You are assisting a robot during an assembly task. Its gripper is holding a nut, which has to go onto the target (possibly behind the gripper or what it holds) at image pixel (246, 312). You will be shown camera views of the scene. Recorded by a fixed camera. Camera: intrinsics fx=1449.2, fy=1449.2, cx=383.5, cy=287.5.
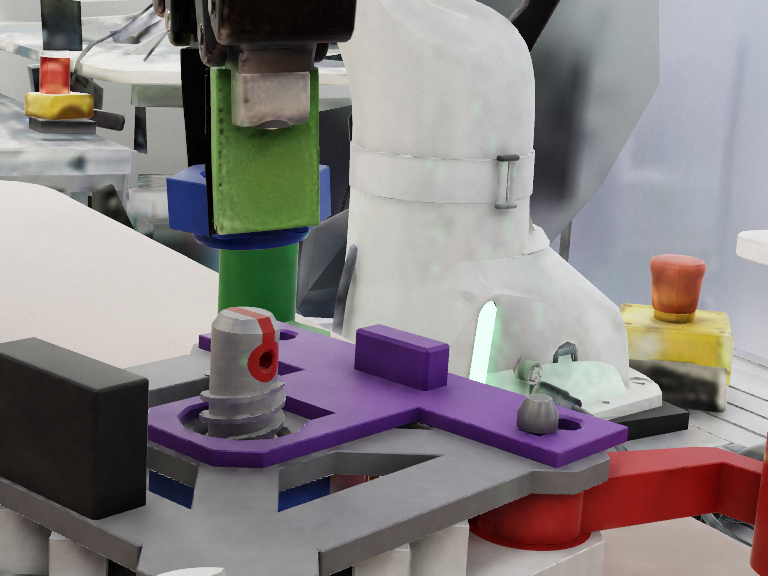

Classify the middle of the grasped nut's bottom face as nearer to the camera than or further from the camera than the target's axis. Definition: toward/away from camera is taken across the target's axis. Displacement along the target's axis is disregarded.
further
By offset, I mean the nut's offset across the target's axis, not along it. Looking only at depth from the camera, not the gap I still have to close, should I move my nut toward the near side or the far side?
Toward the near side.
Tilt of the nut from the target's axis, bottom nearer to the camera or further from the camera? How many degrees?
further, 0.9°
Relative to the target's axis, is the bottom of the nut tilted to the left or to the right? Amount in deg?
right, 5.0°
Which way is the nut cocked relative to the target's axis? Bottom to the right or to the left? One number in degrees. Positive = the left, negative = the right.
-5.0
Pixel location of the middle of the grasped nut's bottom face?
x=252, y=238
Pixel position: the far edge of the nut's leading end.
x=252, y=226
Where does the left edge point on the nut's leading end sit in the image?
x=192, y=240
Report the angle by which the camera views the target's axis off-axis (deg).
75.6°
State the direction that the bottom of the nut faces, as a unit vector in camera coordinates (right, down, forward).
[0.03, 0.97, 0.25]
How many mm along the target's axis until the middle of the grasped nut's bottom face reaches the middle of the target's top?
16.0 mm
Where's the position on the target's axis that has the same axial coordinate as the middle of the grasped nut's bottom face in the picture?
x=248, y=245
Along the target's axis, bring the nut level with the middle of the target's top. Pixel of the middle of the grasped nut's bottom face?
x=249, y=303
